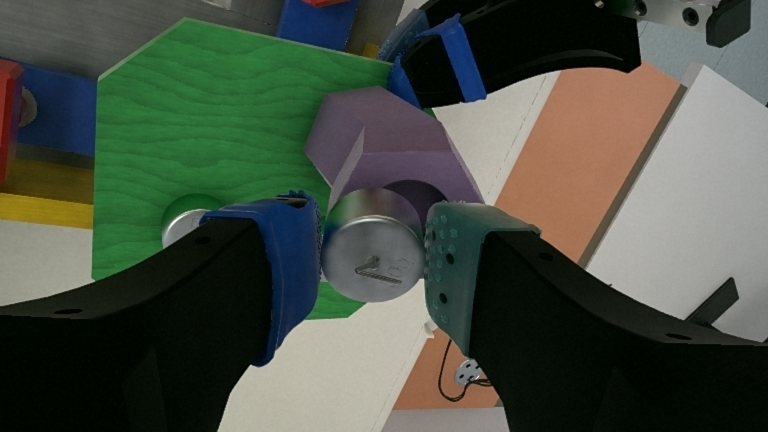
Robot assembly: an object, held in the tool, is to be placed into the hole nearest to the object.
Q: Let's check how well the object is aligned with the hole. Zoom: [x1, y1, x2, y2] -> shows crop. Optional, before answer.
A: [230, 80, 500, 350]
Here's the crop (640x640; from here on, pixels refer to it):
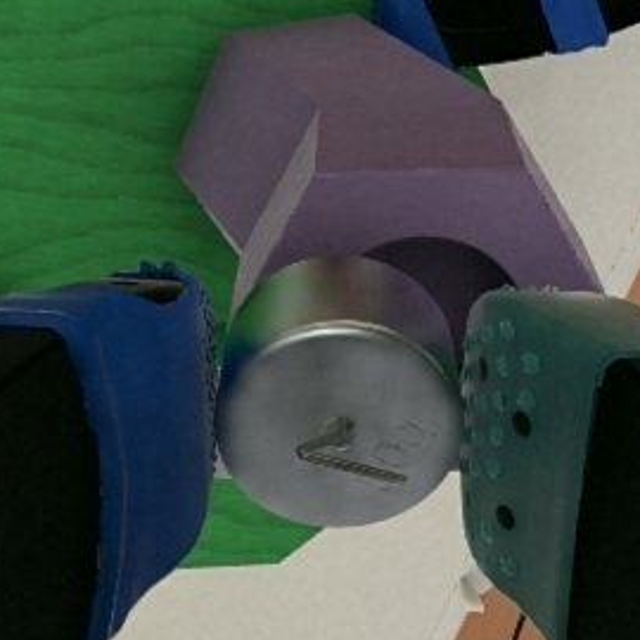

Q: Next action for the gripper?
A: Shift the object 9.5 mm to the right and 4.8 mm away from the viewer. Then push it straight in.
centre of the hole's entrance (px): (421, 333)
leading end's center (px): (339, 354)
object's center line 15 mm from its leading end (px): (339, 433)
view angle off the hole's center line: 28 deg
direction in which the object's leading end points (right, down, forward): [-0.02, -0.49, 0.87]
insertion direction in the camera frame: [-0.01, -0.46, 0.89]
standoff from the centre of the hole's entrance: 13.0 mm
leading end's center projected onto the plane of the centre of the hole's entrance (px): (340, 301)
